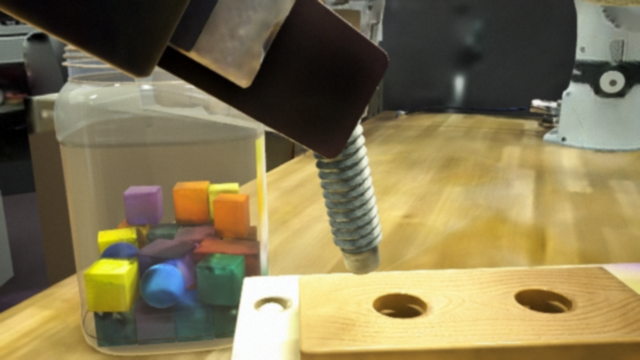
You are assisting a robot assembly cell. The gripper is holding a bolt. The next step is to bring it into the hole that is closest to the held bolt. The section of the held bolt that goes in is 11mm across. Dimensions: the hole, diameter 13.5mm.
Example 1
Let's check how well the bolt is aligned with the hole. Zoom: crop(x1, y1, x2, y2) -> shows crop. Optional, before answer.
crop(260, 80, 540, 360)
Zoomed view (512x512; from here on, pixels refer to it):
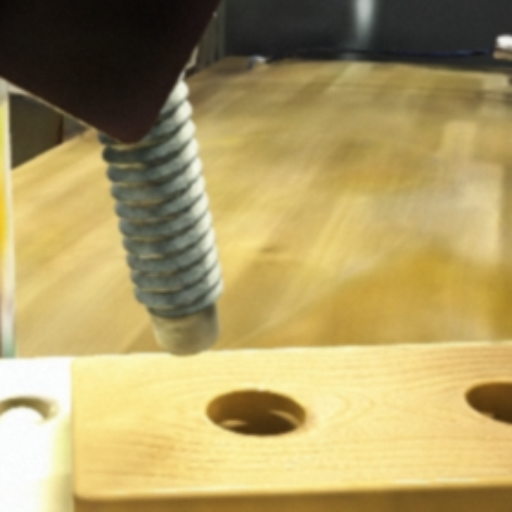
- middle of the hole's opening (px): (255, 410)
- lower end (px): (189, 338)
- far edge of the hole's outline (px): (254, 388)
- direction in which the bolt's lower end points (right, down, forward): [0.20, 0.88, 0.43]
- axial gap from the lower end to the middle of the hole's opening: 12.5 mm
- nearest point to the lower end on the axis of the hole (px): (258, 325)
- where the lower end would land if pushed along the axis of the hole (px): (188, 426)
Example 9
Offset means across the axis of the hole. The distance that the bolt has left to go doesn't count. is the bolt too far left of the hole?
yes
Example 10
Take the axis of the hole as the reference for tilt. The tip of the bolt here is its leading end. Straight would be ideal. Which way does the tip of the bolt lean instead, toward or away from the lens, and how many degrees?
Away from the lens, 12°
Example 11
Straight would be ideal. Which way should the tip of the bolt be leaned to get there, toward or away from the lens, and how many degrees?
Toward the lens, 12°
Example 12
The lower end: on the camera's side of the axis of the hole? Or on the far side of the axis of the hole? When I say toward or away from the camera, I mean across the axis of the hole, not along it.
camera's side
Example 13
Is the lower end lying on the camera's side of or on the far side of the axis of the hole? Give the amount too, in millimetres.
camera's side, 5.2 mm
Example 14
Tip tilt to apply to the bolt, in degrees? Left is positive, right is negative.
+10°
